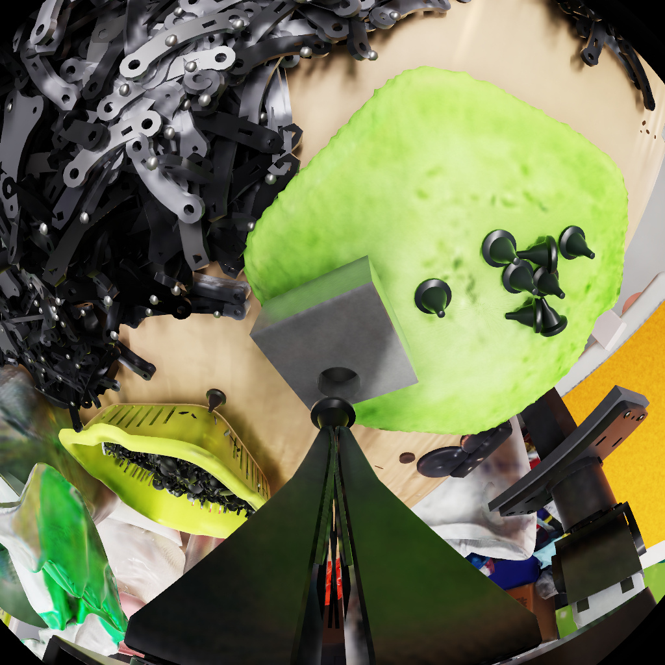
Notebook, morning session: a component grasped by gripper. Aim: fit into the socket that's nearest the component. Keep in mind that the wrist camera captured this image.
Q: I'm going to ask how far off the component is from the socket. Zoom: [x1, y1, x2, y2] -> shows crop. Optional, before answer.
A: [290, 350, 390, 450]
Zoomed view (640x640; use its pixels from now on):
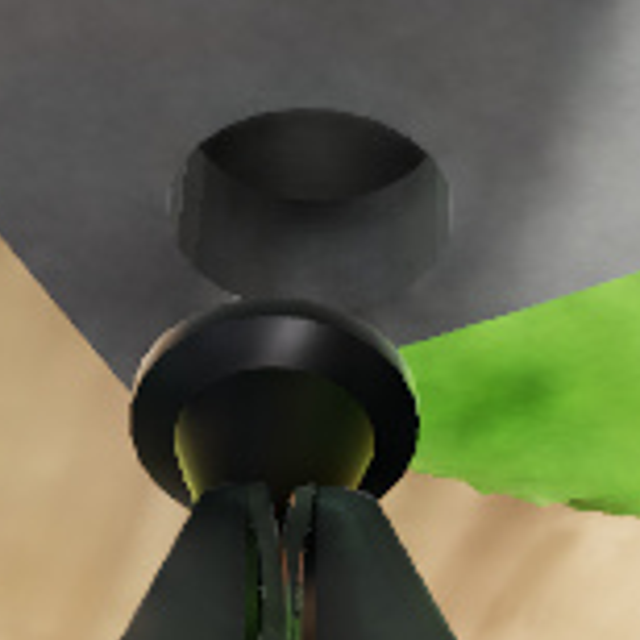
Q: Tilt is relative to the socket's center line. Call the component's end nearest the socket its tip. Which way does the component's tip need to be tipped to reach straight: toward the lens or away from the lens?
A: Toward the lens, by 9°.
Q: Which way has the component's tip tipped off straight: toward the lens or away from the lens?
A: Away from the lens, by 9°.
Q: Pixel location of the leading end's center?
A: x=275, y=397
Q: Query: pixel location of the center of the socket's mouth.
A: x=310, y=215
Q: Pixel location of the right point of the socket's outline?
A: x=453, y=221
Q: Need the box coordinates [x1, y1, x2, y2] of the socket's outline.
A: [167, 108, 454, 312]
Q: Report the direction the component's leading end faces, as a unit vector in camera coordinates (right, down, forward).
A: [0.03, -0.43, 0.90]
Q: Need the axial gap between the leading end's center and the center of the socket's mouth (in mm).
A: 14.5
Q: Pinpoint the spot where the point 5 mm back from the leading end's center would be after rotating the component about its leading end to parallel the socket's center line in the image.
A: x=271, y=468
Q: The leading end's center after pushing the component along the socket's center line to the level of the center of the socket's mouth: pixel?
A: x=285, y=215
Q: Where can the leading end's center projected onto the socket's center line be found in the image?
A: x=302, y=397
